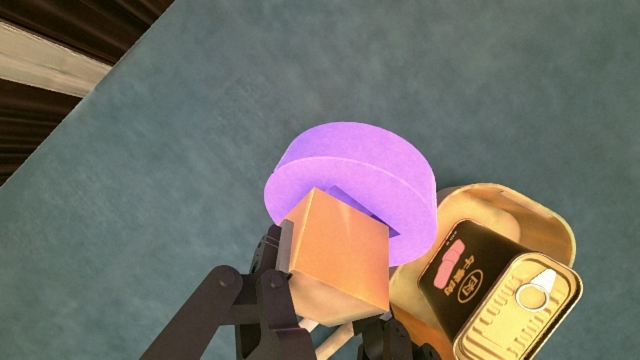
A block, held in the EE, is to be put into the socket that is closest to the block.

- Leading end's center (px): [329, 225]
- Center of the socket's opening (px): [342, 224]
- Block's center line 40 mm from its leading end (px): [320, 288]
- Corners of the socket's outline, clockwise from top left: [291, 214], [335, 184], [401, 234], [347, 252]
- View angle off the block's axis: 56°
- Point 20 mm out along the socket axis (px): [335, 249]
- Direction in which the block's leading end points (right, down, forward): [0.15, -0.70, 0.70]
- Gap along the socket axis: 11.3 mm
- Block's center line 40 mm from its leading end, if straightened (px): [310, 286]
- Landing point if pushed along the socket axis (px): [334, 211]

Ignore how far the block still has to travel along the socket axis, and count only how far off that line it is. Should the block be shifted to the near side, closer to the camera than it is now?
No

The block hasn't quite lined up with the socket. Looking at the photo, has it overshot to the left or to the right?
It has overshot to the left.

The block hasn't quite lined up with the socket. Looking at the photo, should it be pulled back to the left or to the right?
It should be pulled back to the right.

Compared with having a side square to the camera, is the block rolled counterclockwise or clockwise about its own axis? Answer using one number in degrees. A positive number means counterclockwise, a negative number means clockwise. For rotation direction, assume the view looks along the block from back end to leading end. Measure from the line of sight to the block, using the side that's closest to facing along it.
-29

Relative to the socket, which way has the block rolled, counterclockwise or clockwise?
Counterclockwise

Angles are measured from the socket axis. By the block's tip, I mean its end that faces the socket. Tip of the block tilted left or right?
Left
